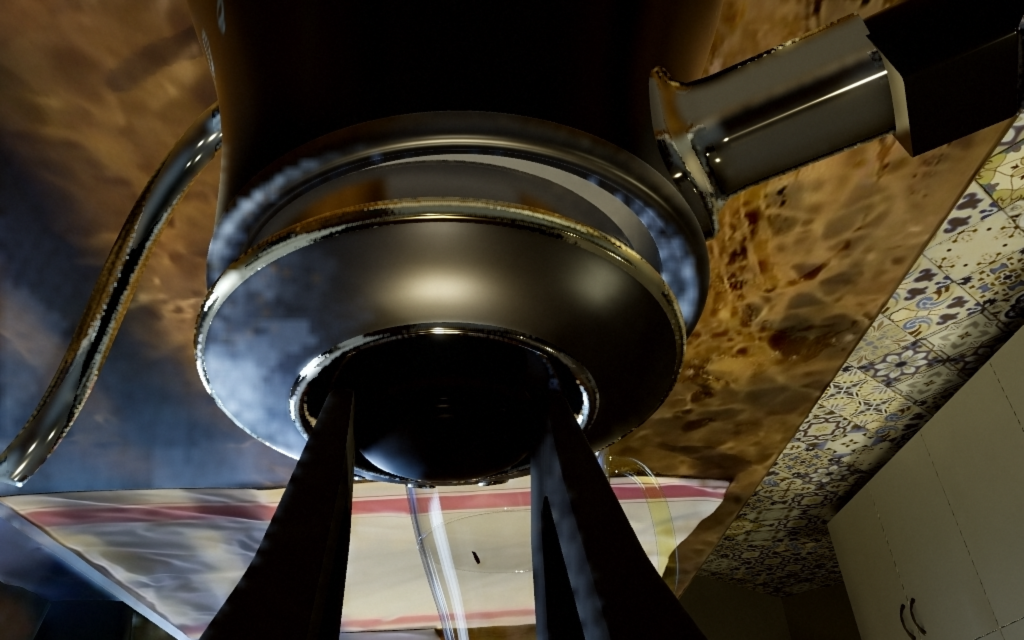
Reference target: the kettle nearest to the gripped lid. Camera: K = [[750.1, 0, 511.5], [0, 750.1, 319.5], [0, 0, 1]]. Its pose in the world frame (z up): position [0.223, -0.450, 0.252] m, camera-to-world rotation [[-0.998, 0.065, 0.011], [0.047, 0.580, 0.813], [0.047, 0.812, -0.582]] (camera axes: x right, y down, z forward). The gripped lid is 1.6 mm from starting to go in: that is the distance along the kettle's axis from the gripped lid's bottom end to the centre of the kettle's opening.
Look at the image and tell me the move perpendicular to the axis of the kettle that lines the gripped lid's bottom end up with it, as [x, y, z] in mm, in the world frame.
[-2.4, 7.0, 0.0]

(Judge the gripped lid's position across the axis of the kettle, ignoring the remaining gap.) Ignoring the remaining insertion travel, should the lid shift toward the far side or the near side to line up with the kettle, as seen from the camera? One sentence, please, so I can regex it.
It should shift toward the far side.

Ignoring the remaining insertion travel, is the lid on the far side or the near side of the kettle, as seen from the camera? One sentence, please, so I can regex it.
It is on the near side.

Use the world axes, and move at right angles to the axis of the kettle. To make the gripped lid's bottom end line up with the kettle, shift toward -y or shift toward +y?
+y

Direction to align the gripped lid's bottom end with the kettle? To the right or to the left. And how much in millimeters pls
right, 3.1 mm

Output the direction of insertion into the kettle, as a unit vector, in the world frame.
[0.00, 0.00, -1.00]

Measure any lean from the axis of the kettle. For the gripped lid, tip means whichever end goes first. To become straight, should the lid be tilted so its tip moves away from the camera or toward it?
It should be tilted so its tip moves toward the camera.

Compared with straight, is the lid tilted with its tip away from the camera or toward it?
It's tilted with its tip away from the camera.

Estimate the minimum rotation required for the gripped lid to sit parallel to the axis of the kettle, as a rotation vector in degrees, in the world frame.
[-2, 0, 0]
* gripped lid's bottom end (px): (446, 309)
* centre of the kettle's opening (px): (463, 323)
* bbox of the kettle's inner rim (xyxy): [227, 150, 691, 428]
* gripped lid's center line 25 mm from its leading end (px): (446, 433)
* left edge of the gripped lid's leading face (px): (246, 310)
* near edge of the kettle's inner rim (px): (465, 150)
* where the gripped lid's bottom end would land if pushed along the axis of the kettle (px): (446, 301)
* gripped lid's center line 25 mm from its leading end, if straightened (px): (446, 435)
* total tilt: 2°
